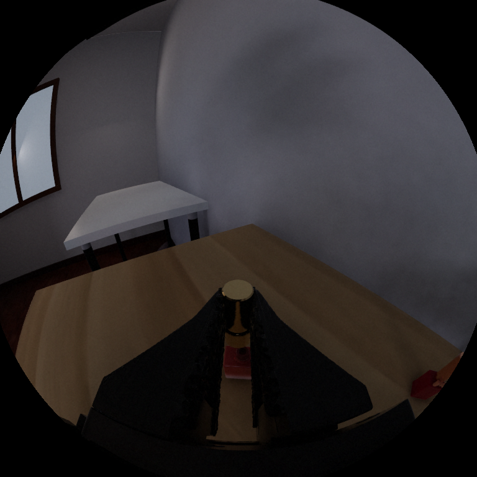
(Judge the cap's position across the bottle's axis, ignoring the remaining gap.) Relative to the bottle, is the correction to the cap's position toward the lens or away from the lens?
Away from the lens
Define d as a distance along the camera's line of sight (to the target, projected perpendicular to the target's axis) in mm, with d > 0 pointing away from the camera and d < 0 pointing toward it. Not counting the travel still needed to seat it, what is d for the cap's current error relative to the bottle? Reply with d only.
-6
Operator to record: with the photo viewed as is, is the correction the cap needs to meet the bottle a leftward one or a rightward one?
Rightward
